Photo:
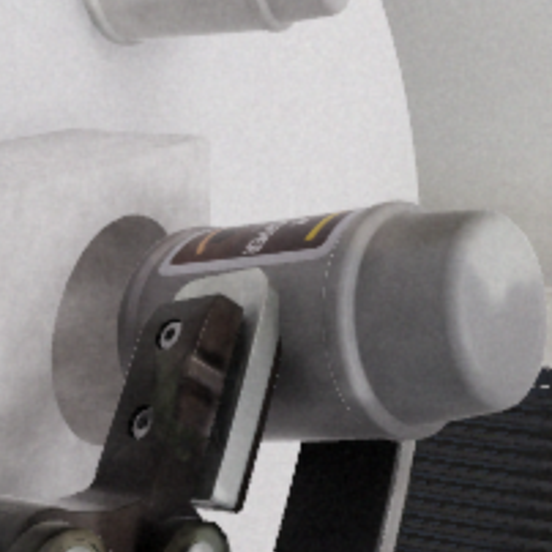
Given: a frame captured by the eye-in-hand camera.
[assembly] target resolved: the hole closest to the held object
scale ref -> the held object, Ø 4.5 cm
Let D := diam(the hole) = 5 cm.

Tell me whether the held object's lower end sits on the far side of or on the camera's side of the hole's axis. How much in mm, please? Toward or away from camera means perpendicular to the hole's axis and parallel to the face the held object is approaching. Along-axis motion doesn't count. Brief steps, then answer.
Leading end at (205, 336), hole at (125, 331)
Gap along the axis ≈ 17.5 mm
Pushed straight in, it lands at (133, 322)
Its miss has a component of 5.1 px away from the camera
Scale that way ≈ 2.47 px/mm
Offset = 5.1 / 2.47 = 2.1 mm
So: far side, 2.1 mm
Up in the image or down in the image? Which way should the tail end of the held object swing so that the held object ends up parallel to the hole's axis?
down
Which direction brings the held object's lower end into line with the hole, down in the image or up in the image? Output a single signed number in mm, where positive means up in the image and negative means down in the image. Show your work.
Leading end at (205, 336), hole at (125, 331)
Gap along the axis ≈ 17.5 mm
Pushed straight in, it lands at (133, 322)
Its miss has a component of 10.9 px up in the image
Scale that way ≈ 4.67 px/mm
Offset = 10.9 / 4.67 = 2.3 mm
So: -2.3
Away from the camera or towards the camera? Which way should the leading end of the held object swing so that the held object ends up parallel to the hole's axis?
towards
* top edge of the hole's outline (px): (150, 217)
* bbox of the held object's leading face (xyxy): [113, 227, 283, 445]
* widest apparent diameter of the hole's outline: 235 px
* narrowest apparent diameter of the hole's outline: 126 px
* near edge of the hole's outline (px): (55, 317)
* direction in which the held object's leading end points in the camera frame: [-0.63, 0.22, 0.74]
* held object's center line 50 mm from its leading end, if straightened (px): (452, 376)
